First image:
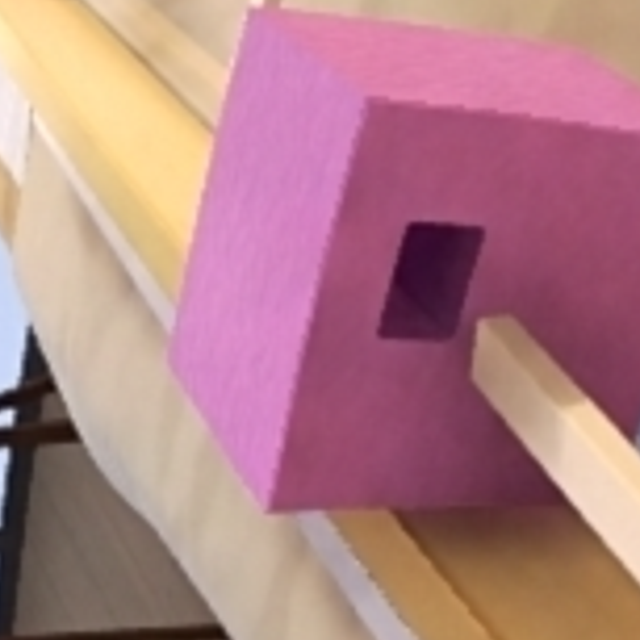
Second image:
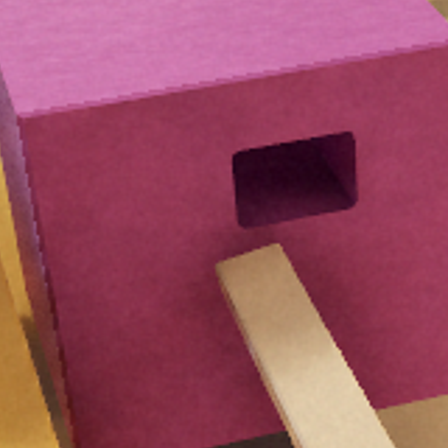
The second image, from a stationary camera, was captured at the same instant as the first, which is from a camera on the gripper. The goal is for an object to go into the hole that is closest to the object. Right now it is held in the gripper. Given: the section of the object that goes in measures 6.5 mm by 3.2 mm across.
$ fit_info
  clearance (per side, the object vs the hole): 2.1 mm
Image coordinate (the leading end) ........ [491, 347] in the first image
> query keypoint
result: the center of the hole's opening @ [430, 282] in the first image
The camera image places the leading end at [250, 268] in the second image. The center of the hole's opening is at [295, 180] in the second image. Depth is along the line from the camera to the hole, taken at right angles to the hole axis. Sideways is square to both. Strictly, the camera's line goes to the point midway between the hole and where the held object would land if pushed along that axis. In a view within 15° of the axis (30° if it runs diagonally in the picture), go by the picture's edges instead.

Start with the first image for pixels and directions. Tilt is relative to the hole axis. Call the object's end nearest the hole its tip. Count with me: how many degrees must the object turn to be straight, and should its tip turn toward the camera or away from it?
3 degrees, toward the camera.
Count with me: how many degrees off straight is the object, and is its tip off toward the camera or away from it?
3 degrees, away from the camera.
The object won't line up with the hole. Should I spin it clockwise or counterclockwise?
Spin it 9° clockwise.
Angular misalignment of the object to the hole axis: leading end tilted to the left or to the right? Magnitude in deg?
Right, 1°
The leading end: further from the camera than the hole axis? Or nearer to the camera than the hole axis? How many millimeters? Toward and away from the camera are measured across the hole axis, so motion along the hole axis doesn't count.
Further, 8 mm
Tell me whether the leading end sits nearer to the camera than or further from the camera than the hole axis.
Further
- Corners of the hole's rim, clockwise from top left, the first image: [407, 220], [487, 226], [453, 341], [374, 339]
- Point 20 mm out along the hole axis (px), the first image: [528, 378]
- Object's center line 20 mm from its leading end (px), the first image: [584, 444]
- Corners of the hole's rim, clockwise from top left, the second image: [230, 152], [354, 129], [358, 207], [238, 230]
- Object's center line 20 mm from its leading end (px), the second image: [322, 385]
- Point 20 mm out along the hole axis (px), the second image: [370, 299]
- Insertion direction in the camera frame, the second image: [-0.30, -0.54, 0.78]
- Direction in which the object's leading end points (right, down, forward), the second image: [-0.32, -0.50, 0.80]
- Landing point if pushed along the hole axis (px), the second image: [244, 257]
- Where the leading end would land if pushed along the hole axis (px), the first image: [482, 339]
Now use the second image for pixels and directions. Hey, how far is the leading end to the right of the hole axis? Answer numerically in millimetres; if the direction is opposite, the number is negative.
-7
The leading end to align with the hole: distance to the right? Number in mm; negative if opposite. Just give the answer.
7
